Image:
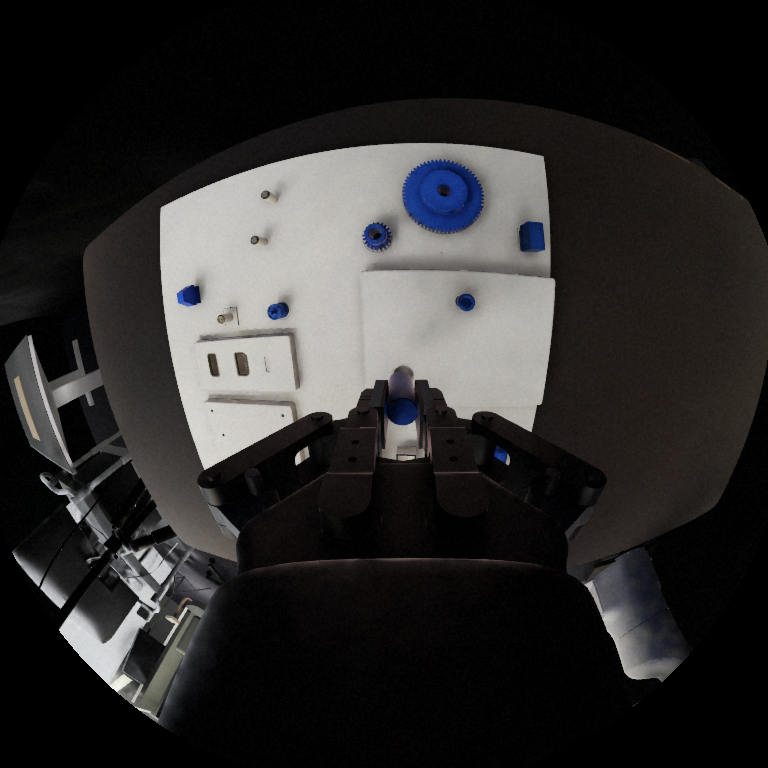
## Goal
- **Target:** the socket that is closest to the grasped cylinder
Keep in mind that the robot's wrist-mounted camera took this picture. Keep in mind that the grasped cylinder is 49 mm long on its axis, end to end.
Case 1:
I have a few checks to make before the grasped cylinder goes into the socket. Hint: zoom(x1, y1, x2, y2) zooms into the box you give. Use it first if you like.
zoom(350, 320, 460, 430)
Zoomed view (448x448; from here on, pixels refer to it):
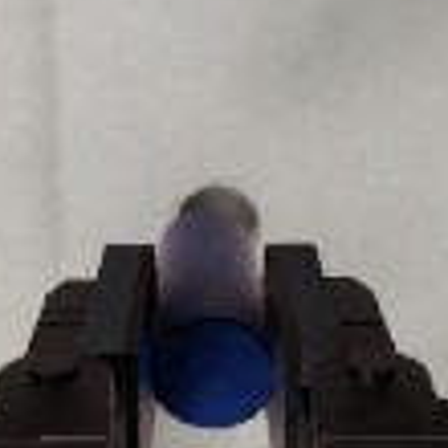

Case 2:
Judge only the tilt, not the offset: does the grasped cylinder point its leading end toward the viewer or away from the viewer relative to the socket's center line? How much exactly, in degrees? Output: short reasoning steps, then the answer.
Leading end at (206, 253)
30 mm back along its center line: (210, 319)
If it were straight, that would be at (194, 325)
The difference has a component of 8.0 px toward the viewer
At about 6.58 px/mm, that's 8.0 / 6.58 = 1.2 mm
Its rear end leans asin(1.2 / 30) = 2° that way, so its leading end points away from the viewer
So: 2 degrees away

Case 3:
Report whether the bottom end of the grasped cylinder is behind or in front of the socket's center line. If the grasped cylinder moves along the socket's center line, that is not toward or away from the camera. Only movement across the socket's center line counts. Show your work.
Leading end at (206, 253), socket at (217, 227)
Gap along the axis ≈ 32.6 mm
Pushed straight in, it lands at (216, 196)
Its miss has a component of 30.7 px toward the viewer
Scale that way ≈ 4.96 px/mm
Offset = 30.7 / 4.96 = 6.2 mm
So: in front

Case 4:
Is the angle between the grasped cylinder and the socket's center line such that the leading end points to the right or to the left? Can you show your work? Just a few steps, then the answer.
Leading end at (206, 253)
30 mm back along its center line: (210, 319)
If it were straight, that would be at (194, 325)
The difference has a component of 15.5 px to the right
At about 7.16 px/mm, that's 15.5 / 7.16 = 2.2 mm
Its rear end leans asin(2.2 / 30) = 4° that way, so its leading end points to the left
So: left

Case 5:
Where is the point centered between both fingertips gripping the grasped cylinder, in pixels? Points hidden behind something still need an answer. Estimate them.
(211, 330)

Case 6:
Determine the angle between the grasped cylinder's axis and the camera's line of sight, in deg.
18

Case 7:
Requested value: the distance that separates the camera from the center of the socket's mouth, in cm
22.1 cm

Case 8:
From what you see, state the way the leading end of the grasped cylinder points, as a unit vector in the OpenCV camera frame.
[0.04, -0.31, 0.95]

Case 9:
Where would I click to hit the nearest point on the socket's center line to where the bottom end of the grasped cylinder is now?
(208, 289)
